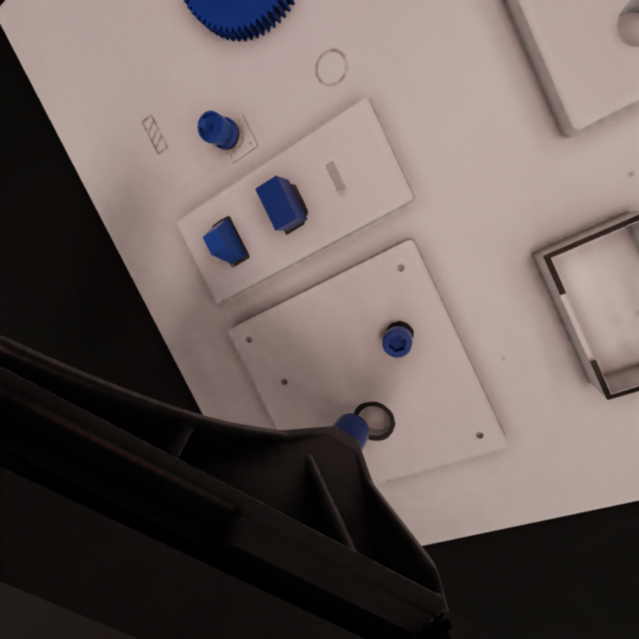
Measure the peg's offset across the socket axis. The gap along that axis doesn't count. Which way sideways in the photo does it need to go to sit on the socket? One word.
right

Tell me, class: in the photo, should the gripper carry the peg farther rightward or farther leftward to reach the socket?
It should carry it farther rightward.

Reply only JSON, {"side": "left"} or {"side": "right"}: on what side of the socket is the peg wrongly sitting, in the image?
{"side": "left"}

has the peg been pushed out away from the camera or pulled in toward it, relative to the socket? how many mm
pulled in toward the camera, 6.0 mm

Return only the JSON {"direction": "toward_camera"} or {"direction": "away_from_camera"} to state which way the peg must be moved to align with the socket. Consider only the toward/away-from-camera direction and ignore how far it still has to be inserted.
{"direction": "away_from_camera"}
